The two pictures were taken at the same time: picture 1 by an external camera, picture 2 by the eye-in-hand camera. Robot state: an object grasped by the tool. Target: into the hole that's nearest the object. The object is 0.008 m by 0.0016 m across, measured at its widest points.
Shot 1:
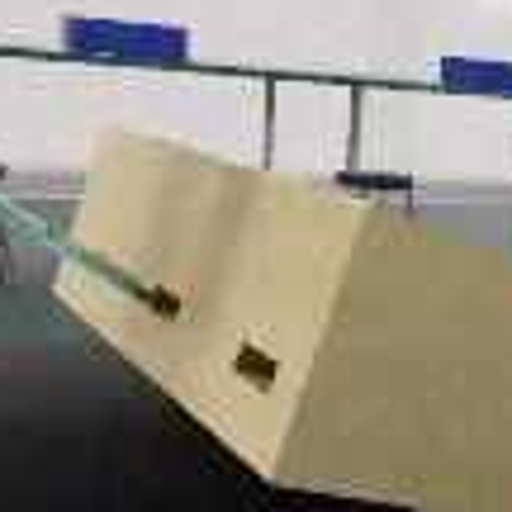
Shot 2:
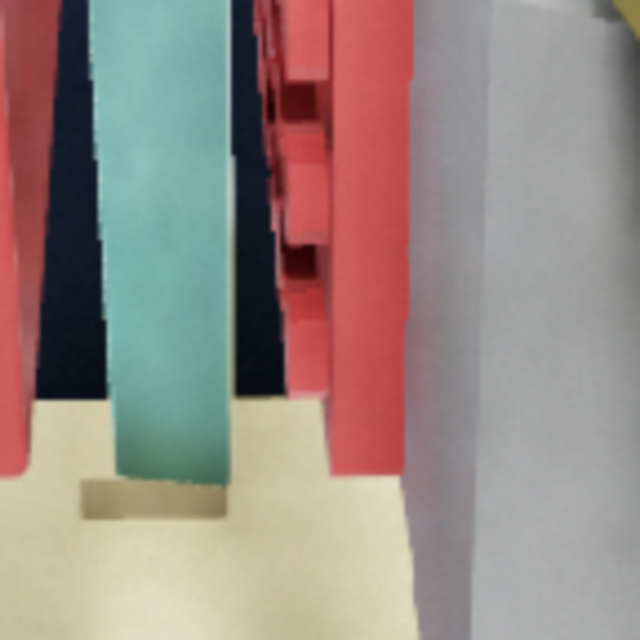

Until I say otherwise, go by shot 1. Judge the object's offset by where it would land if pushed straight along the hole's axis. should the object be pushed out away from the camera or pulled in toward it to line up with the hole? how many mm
pulled in toward the camera, 1.4 mm
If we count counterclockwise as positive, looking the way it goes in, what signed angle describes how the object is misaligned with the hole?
-6.2°
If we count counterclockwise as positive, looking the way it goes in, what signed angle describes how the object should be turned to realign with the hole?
6.2°
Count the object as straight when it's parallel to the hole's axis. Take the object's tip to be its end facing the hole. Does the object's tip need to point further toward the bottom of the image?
No
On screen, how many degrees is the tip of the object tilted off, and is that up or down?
14.6°, down
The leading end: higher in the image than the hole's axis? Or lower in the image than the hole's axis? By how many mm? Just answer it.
0.9 mm higher
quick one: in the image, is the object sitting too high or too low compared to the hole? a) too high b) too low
a
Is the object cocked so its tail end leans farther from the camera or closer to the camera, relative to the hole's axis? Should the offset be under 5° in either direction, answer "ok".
ok
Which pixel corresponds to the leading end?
(144,293)
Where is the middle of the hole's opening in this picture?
(164,305)
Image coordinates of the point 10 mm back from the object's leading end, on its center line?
(83,256)
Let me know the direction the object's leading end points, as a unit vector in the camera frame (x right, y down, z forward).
[0.65, 0.42, 0.63]
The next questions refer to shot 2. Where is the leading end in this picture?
(173,473)
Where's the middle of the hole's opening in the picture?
(152,498)
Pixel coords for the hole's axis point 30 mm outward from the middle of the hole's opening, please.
(139,132)
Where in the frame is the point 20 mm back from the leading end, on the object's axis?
(168,288)
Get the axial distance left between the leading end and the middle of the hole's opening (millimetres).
2.8
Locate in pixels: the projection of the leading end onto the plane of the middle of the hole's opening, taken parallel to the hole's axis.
(174,505)
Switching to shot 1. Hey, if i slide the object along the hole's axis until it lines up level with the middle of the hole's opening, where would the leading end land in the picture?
(162,298)
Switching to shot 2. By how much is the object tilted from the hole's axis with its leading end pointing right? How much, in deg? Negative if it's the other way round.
0.0
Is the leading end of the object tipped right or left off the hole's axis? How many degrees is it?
0.0°
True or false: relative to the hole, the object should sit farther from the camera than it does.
True
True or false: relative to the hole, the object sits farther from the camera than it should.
False
